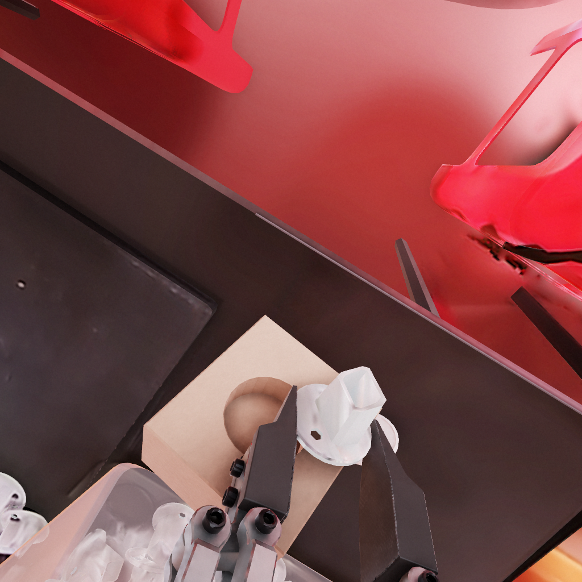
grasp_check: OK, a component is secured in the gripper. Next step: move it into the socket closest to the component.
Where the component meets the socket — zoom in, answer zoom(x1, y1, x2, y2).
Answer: zoom(190, 292, 480, 582)
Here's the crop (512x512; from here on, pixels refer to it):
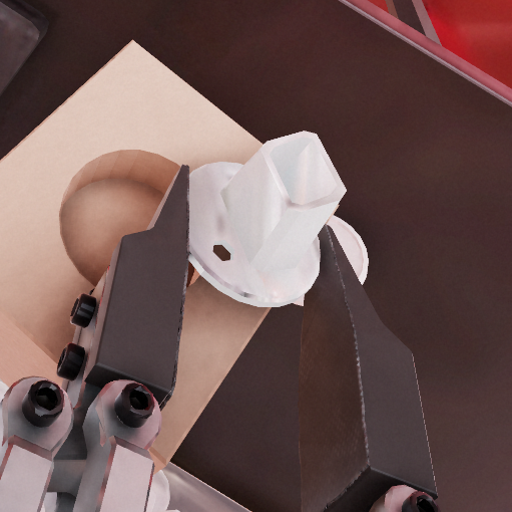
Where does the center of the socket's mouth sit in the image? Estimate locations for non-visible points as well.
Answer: (138, 221)
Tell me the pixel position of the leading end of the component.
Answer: (245, 233)
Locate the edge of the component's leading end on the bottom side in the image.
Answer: (257, 308)
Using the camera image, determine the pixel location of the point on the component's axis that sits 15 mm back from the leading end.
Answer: (278, 191)
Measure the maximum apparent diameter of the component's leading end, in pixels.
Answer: 165
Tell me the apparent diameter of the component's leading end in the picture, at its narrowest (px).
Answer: 116
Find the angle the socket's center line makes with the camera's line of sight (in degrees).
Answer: 27
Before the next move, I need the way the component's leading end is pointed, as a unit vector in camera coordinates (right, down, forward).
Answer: [-0.40, 0.72, 0.57]
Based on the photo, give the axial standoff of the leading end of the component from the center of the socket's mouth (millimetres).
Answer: 7.8
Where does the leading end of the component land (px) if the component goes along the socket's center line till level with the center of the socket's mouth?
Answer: (233, 247)
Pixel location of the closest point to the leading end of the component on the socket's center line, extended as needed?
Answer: (147, 206)
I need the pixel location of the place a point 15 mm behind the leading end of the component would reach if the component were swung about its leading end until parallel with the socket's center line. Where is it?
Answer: (269, 203)
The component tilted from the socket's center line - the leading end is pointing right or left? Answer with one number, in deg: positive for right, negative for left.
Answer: -8
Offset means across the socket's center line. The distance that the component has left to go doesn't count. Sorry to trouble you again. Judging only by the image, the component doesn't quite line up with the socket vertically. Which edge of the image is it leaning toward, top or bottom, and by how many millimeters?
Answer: Bottom, 3.5 mm
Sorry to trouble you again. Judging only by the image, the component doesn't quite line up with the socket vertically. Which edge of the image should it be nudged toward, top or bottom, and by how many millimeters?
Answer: Top, 3.5 mm
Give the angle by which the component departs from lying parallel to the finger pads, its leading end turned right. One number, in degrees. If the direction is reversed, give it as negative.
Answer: 0
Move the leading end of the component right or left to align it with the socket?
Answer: Left
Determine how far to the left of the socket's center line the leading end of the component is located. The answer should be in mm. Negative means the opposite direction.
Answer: -21.4
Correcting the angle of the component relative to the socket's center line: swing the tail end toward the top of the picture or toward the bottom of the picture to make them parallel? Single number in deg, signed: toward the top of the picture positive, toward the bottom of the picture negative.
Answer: -12
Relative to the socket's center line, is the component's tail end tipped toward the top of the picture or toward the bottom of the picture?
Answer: Up
